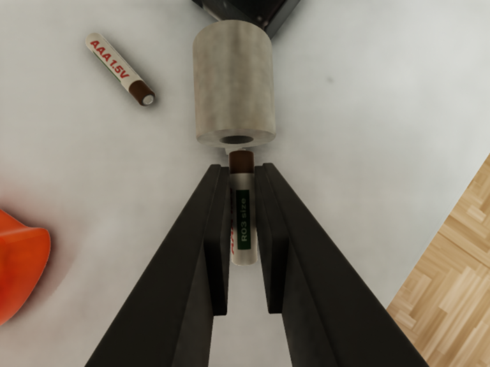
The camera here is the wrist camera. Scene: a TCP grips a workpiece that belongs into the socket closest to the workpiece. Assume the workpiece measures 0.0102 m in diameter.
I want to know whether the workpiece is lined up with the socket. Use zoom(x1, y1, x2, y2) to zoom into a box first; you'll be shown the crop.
zoom(180, 120, 300, 240)
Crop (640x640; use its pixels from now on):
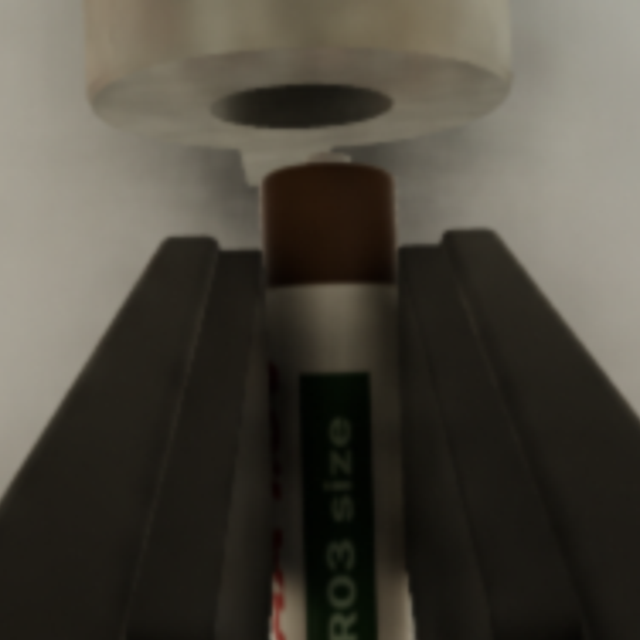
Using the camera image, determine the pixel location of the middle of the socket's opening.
(301, 108)
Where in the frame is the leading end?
(327, 157)
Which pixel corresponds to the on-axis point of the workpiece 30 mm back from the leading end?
(339, 557)
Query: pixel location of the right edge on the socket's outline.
(393, 104)
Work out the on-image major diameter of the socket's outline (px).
184 px
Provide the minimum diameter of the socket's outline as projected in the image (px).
44 px
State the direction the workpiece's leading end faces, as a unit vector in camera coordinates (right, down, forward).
[-0.03, -1.00, 0.03]
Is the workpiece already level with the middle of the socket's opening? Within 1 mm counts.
no
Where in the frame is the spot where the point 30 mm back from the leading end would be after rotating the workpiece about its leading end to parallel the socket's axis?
(344, 555)
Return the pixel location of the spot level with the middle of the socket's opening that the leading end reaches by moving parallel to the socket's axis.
(325, 116)
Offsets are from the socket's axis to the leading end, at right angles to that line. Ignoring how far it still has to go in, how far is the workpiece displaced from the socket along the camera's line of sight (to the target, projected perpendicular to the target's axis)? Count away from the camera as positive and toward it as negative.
+2.8 mm
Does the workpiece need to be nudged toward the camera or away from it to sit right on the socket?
Toward it
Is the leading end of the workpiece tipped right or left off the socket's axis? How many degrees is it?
right, 1 degree
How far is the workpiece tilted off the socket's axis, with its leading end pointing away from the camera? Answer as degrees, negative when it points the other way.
1
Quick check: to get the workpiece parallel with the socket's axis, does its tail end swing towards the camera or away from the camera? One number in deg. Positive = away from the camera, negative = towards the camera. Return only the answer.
1
